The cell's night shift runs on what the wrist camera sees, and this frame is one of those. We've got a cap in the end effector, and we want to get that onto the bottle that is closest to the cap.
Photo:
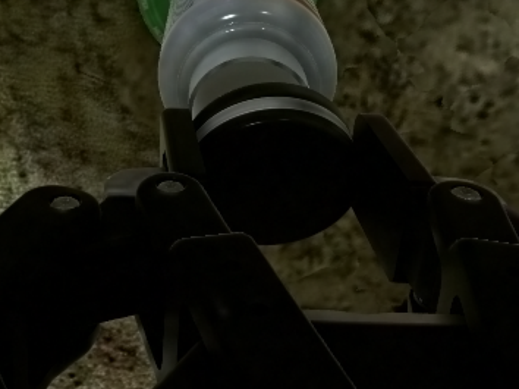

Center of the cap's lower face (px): (265, 147)
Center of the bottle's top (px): (250, 115)
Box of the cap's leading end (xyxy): [183, 81, 349, 204]
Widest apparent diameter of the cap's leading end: 167 px
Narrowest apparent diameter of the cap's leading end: 123 px
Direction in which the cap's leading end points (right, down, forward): [0.02, -0.59, 0.81]
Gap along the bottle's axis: 8.3 mm
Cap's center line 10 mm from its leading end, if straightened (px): (268, 167)
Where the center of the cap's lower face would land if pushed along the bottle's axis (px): (263, 131)

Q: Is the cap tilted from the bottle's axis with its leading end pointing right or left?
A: Left

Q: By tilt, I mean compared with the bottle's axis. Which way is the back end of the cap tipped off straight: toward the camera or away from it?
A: The back end is tipped away from the camera.

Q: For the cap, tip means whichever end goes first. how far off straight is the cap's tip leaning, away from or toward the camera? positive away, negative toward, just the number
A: -14°

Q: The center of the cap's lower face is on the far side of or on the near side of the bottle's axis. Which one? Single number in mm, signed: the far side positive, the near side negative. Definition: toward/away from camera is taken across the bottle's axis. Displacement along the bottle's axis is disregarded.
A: 4.9

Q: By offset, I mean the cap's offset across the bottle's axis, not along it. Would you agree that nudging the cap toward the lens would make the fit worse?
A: No
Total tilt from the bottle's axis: 14°
